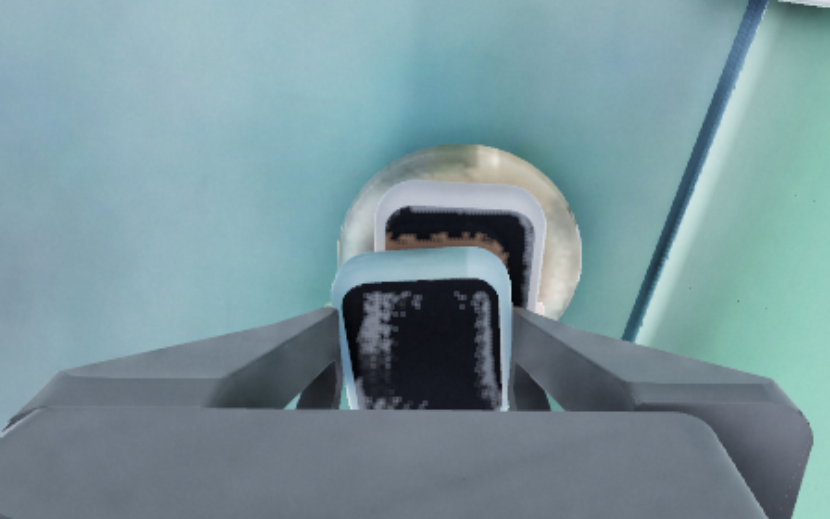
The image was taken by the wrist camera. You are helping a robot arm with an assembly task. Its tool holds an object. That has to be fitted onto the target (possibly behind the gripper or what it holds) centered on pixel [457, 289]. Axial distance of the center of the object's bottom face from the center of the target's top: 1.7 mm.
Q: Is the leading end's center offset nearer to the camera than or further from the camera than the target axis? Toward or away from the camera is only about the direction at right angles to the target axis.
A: further

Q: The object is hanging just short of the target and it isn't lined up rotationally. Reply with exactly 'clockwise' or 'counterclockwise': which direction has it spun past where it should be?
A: counterclockwise

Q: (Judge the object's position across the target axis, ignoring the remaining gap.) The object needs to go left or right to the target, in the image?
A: Right

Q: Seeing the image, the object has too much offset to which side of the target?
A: The left

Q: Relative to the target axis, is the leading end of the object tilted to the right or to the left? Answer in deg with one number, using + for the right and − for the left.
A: -0.7

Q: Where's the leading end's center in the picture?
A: [427, 331]

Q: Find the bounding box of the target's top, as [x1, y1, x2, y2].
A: [379, 202, 540, 364]

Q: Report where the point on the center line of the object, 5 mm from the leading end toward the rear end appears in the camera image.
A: [426, 345]

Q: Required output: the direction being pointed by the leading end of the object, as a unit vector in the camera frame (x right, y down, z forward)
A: [-0.02, -0.46, 0.89]

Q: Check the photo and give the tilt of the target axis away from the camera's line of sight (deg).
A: 31.2

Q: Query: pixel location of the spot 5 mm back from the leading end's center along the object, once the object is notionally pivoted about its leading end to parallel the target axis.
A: [426, 344]

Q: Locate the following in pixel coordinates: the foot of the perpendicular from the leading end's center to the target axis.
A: [457, 293]

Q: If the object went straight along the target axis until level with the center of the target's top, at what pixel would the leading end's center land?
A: [427, 327]
